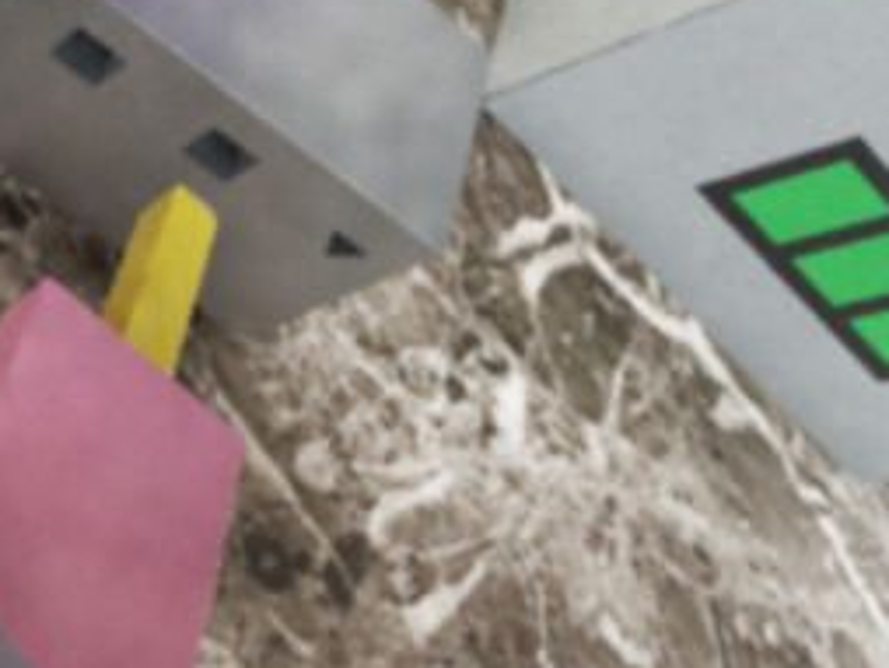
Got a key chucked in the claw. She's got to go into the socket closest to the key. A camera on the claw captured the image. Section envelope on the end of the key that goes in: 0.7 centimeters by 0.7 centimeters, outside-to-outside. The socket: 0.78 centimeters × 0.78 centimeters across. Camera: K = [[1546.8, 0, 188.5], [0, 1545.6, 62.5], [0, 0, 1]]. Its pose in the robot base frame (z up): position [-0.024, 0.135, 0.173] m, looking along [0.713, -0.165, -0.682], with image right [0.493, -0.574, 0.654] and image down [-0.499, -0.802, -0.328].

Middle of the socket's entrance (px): (219, 155)
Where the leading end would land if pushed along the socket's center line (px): (213, 126)

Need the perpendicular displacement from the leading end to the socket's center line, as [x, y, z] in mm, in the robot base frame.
[1.3, -4.3, -3.4]

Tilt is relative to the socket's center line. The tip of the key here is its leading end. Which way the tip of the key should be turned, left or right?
It should be turned to the right.

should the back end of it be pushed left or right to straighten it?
left
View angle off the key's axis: 37°
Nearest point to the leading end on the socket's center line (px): (189, 233)

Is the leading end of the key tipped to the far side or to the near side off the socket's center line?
Far side

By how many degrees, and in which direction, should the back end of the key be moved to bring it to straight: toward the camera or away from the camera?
19°, away from the camera
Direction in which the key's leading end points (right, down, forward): [0.19, -0.50, 0.85]

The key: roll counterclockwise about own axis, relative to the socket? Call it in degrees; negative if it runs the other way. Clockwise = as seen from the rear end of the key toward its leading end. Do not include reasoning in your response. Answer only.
-1

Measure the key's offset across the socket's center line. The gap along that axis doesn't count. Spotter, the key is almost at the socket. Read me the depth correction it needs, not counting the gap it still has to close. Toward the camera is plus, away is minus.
-5.3 mm
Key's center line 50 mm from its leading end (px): (81, 511)
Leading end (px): (182, 205)

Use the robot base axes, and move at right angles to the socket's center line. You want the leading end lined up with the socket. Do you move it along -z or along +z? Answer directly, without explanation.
-z

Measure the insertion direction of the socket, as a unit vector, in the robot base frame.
[0.96, 0.29, 0.00]

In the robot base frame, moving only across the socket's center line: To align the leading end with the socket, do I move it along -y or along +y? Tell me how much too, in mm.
-y, 4.3 mm
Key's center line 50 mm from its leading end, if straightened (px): (30, 588)
